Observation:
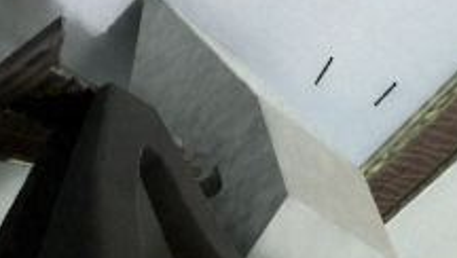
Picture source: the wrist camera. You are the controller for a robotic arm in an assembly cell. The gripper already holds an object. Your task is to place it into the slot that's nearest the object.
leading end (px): [190, 174]
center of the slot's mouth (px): [189, 196]
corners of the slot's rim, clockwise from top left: [158, 203], [217, 164], [223, 189], [162, 228]
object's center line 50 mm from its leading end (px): [19, 79]
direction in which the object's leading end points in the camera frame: [0.67, 0.46, 0.58]
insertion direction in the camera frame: [0.67, 0.48, 0.56]
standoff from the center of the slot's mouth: 2.9 mm
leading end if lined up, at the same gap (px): [181, 191]
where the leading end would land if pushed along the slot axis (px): [198, 179]
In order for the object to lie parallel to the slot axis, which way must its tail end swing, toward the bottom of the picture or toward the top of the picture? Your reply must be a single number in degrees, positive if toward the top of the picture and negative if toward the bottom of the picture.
1
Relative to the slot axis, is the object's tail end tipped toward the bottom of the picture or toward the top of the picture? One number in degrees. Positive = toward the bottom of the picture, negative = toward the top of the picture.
1
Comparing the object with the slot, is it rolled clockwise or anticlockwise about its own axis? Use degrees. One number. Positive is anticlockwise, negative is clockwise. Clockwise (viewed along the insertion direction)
-4
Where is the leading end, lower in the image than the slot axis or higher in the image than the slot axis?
higher
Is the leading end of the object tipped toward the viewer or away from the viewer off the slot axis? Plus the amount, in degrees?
away, 1 degree
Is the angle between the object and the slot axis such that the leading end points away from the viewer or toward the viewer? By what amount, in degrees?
away, 1 degree
